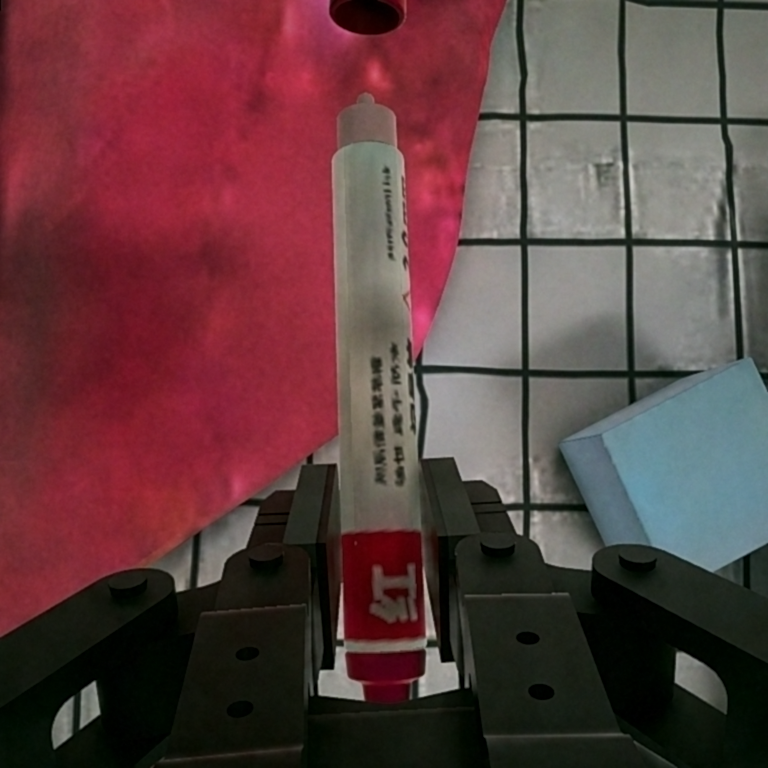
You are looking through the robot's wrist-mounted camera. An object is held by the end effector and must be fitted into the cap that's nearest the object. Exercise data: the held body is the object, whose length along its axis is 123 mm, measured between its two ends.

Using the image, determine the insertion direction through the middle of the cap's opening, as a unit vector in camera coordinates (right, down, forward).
[0.05, -0.99, 0.09]
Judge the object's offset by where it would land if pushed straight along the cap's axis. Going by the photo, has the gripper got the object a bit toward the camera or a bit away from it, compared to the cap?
A bit away from the camera, 2.3 mm.
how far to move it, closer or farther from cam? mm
closer, 2.3 mm
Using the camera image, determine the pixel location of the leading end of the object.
[365, 94]
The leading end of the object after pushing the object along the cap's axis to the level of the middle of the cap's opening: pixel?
[369, 22]
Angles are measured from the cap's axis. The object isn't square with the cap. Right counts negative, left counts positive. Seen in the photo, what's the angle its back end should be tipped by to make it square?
5°
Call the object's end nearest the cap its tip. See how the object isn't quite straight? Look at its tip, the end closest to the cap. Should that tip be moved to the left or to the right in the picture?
Right
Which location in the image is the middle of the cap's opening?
[367, 17]
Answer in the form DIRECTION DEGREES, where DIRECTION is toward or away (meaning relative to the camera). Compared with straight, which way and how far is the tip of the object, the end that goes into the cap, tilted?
away 8
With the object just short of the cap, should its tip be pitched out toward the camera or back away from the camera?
Out toward the camera
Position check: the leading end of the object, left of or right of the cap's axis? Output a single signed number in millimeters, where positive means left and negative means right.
-0.6
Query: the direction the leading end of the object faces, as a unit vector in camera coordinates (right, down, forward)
[-0.04, -0.97, 0.23]
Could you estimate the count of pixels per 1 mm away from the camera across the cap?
2.5
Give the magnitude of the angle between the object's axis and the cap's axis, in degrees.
10°
